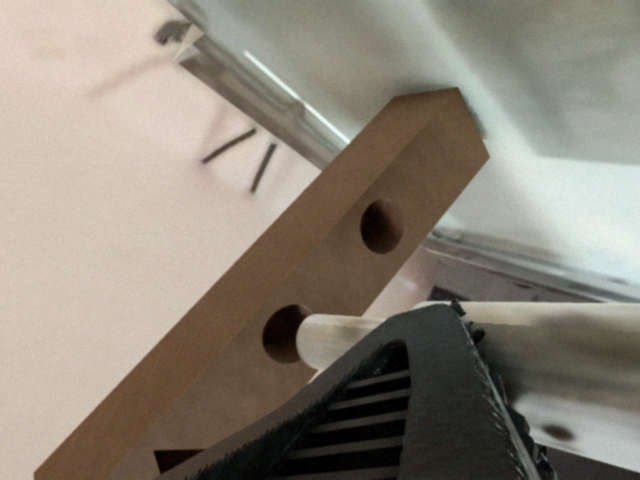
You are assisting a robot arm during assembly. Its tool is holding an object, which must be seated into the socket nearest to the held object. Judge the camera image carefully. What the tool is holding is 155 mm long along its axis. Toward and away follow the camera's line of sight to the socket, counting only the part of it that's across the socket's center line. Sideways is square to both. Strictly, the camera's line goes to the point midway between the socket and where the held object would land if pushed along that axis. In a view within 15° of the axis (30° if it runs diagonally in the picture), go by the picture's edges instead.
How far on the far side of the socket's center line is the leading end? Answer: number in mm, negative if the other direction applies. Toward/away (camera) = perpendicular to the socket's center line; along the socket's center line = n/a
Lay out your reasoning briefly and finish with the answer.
Leading end at (317, 341), socket at (290, 334)
Gap along the axis ≈ 25.5 mm
Pushed straight in, it lands at (278, 316)
Its miss has a component of 20.4 px toward the camera
Scale that way ≈ 2.31 px/mm
Offset = 20.4 / 2.31 = 8.8 mm
Answer: -8.8
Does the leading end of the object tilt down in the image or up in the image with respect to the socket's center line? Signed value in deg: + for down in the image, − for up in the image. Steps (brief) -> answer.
Leading end at (317, 341)
50 mm back along its center line: (454, 359)
If it were straight, that would be at (446, 422)
The difference has a component of 56.2 px up in the image
At about 4.73 px/mm, that's 56.2 / 4.73 = 11.9 mm
Its tail end leans asin(11.9 / 50) = 14° that way, so its leading end points down in the image
Answer: 14
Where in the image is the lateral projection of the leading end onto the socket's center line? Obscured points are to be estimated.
(331, 361)
